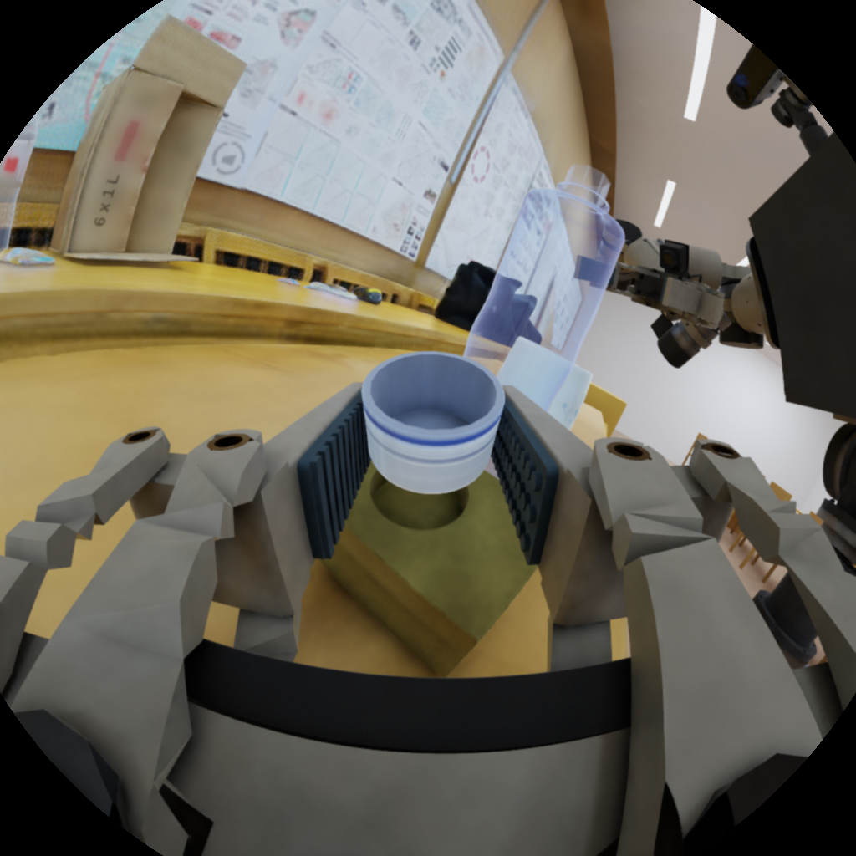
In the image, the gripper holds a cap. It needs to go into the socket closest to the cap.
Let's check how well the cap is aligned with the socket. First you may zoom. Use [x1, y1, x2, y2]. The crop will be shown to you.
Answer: [260, 270, 680, 690]
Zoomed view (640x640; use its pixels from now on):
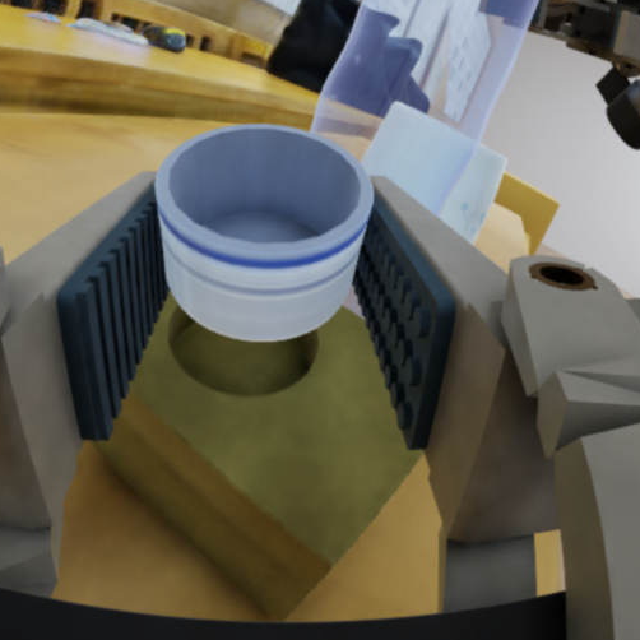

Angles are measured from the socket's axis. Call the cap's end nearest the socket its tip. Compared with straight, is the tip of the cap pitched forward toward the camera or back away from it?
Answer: The tip is pitched back away from the camera.

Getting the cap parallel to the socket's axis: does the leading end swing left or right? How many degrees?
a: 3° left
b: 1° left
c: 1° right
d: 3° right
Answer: a

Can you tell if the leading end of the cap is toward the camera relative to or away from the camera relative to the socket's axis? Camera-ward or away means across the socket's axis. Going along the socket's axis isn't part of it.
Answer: Toward

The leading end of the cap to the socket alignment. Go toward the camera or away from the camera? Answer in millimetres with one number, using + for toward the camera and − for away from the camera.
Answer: -15
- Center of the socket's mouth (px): (243, 333)
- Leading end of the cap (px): (258, 272)
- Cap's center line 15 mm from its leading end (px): (263, 207)
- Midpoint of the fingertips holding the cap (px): (262, 225)
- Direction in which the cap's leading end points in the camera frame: [-0.04, 0.74, 0.68]

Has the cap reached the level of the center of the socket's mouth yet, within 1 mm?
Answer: No
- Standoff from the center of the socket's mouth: 34 mm
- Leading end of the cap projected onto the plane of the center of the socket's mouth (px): (241, 382)
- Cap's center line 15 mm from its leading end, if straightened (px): (269, 203)
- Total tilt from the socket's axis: 5°
